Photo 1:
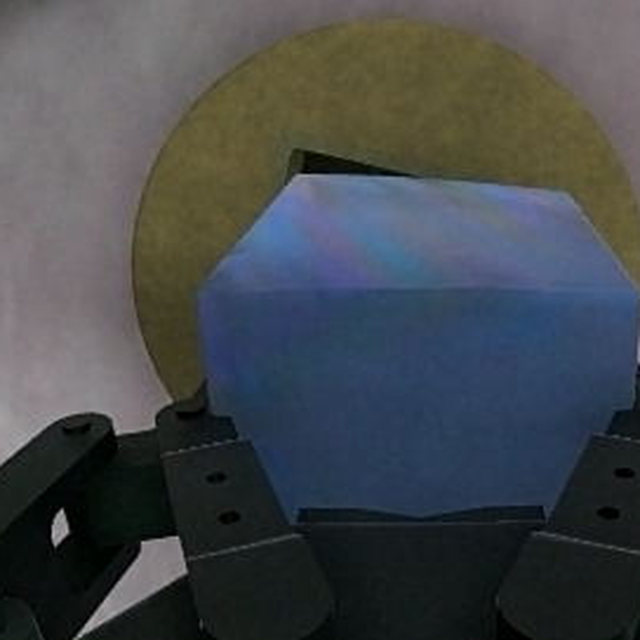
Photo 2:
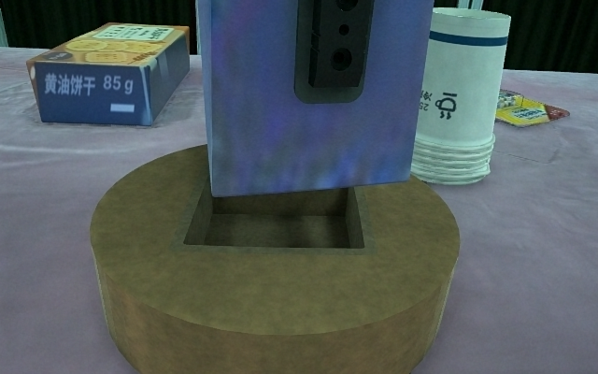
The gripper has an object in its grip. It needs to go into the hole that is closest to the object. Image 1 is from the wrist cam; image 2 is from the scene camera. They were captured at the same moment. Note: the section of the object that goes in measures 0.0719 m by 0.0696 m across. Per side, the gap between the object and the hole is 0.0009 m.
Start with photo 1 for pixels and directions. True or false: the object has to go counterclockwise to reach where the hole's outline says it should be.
False.
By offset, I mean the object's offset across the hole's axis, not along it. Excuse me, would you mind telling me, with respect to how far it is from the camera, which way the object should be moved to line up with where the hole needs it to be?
Farther from the camera
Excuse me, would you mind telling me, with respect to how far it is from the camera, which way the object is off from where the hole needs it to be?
Too near the camera
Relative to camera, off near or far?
Near
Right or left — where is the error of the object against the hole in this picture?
Right
